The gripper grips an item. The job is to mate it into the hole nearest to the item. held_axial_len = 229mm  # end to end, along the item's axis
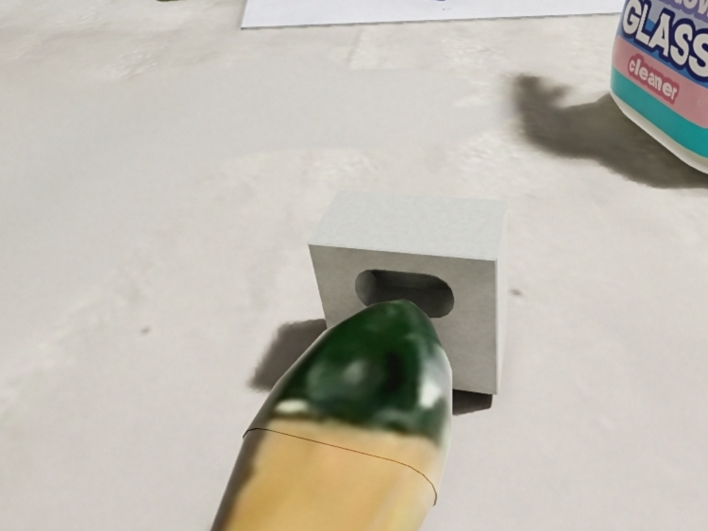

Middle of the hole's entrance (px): [403, 294]
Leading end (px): [406, 305]
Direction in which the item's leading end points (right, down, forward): [0.29, -0.51, 0.81]
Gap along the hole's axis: 7.4 mm
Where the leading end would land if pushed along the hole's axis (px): [413, 284]
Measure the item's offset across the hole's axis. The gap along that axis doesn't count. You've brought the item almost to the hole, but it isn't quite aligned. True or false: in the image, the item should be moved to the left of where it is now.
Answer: True
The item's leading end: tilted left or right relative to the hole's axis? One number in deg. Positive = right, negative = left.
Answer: +3.8
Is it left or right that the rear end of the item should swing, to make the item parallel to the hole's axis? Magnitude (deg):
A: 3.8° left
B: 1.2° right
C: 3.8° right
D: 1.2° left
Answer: C
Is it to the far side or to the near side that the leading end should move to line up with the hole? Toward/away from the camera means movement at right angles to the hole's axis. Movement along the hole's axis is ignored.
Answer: Far side
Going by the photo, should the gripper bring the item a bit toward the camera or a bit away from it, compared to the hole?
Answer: A bit away from the camera, 4.5 mm.
